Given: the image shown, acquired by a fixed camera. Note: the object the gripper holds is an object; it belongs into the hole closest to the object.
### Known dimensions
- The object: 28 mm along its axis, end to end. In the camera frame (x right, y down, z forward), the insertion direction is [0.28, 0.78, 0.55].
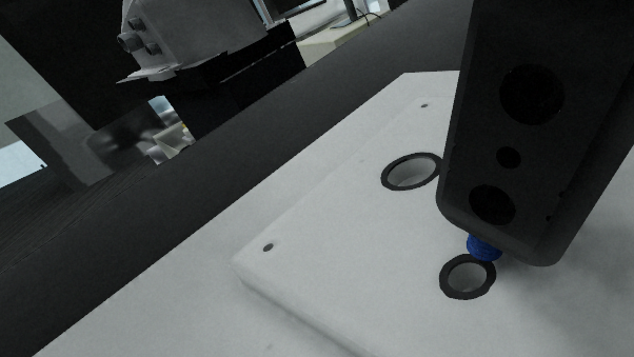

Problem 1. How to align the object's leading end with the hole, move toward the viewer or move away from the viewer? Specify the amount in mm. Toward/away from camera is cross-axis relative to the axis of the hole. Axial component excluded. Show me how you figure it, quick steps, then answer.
Lower end at [484, 247], hole at [466, 275]
Gap along the axis ≈ 3.5 mm
Pushed straight in, it lands at [486, 258]
Its miss has a component of 12.8 px away from the viewer
Scale that way ≈ 3.48 px/mm
Offset = 12.8 / 3.48 = 3.7 mm
Answer: toward, 3.7 mm
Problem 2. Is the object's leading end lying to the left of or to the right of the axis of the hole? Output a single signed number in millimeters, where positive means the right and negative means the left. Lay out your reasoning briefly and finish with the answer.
Lower end at [484, 247], hole at [466, 275]
Gap along the axis ≈ 3.5 mm
Pushed straight in, it lands at [486, 258]
Its miss has a component of 23.6 px to the right
Scale that way ≈ 4.48 px/mm
Offset = 23.6 / 4.48 = 5.3 mm
Answer: 5.3
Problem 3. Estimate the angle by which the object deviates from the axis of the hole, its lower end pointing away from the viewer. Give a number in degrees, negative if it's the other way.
7
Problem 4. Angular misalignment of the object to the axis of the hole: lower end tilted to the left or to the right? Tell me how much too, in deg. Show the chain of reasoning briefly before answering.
Lower end at [484, 247]
10 mm back along its center line: [495, 217]
If it were straight, that would be at [476, 214]
The difference has a component of 17.4 px to the right
At about 4.93 px/mm, that's 17.4 / 4.93 = 3.5 mm
Its upper end leans asin(3.5 / 10) = 20° that way, so its lower end points to the left
Answer: left, 20°
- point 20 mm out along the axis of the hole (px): [447, 208]
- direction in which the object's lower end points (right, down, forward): [-0.08, 0.75, 0.66]
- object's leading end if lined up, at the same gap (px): [463, 265]
